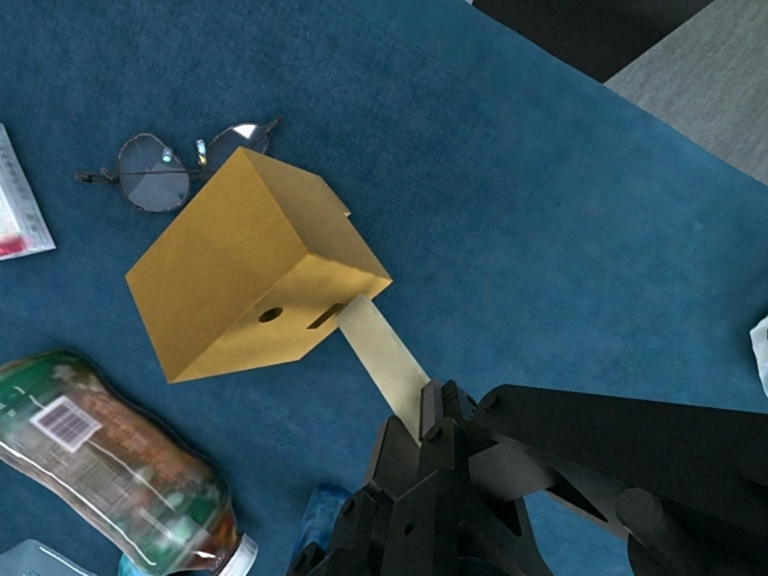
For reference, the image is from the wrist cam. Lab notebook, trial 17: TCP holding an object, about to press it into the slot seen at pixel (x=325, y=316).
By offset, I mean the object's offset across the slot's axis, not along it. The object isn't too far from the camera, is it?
Yes, it is.

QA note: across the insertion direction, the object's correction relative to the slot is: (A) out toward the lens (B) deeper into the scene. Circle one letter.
A

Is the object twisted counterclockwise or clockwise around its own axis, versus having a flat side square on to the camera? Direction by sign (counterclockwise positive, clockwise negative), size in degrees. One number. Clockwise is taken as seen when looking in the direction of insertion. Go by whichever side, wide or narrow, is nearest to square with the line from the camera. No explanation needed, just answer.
21

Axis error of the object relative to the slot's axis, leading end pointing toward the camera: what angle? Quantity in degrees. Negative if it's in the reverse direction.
-10

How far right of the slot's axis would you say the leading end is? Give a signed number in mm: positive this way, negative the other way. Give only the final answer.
12.5
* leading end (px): (351, 307)
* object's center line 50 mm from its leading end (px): (410, 392)
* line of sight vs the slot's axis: 71 degrees
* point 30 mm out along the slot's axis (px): (359, 369)
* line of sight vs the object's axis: 62 degrees
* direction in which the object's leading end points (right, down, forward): [-0.55, -0.70, 0.45]
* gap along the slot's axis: 1.5 mm
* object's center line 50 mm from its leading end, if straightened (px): (409, 395)
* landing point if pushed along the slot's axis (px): (349, 305)
